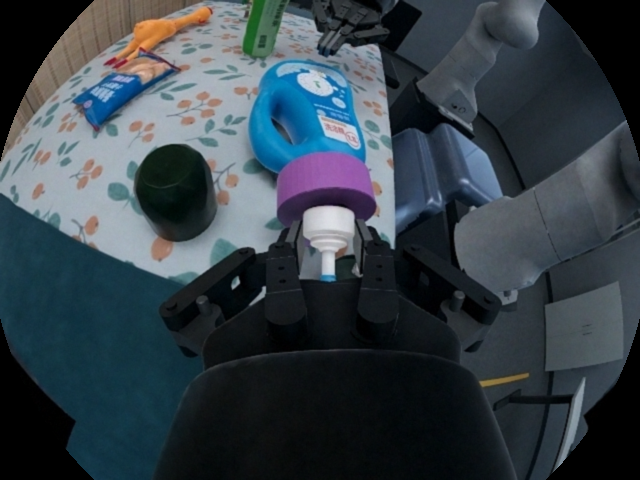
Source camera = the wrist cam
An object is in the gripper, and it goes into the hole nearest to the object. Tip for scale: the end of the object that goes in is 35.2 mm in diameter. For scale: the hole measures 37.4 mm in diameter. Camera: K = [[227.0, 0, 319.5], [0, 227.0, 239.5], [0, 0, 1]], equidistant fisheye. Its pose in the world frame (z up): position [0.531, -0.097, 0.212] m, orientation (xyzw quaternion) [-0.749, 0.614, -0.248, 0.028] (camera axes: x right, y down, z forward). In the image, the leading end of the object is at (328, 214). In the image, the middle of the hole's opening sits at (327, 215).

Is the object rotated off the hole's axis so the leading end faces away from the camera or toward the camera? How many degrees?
6° toward
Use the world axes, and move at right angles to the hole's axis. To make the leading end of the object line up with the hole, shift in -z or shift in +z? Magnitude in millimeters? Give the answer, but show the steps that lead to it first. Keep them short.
Move right ≈ -1.3 mm, along [0.19, -0.89, 0.41]
Move away from the camera ≈ 9.3 mm, along [0.09, -0.40, -0.91]
z: -1.3 × 0.41 + 9.3 × -0.91 = -9.0 mm
Final answer: 9.0 mm -z
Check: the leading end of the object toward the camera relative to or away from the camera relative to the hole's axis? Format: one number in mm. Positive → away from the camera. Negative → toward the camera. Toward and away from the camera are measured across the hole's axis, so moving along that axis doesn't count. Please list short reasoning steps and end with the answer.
Leading end at (328, 214), hole at (327, 215)
Gap along the axis ≈ 4.3 mm
Pushed straight in, it lands at (328, 209)
Its miss has a component of 5.8 px toward the camera
Scale that way ≈ 0.62 px/mm
Offset = 5.8 / 0.62 = 9.4 mm
Final answer: -9.4
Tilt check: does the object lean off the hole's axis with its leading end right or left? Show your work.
Leading end at (328, 214)
30 mm back along its center line: (328, 257)
If it were straight, that would be at (333, 256)
The difference has a component of 4.7 px left
At about 1.53 px/mm, that's 4.7 / 1.53 = 3.1 mm
Its tail end leans asin(3.1 / 30) = 6° that way, so its leading end points right
Final answer: right
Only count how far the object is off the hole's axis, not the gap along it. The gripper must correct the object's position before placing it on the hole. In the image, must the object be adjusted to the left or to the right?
To the left
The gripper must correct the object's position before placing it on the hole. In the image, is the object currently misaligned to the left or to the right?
To the right
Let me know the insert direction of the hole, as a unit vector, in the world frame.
[0.98, 0.21, 0.00]
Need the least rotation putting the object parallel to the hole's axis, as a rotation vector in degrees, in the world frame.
[-2, 8, 3]
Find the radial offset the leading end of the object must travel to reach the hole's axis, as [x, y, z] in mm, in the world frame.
[0.6, -2.6, -9.0]
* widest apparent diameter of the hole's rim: 51 px
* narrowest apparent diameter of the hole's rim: 22 px
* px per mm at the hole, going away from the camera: 0.6
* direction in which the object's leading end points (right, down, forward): [0.02, -0.97, 0.23]
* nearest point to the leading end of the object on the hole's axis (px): (327, 220)
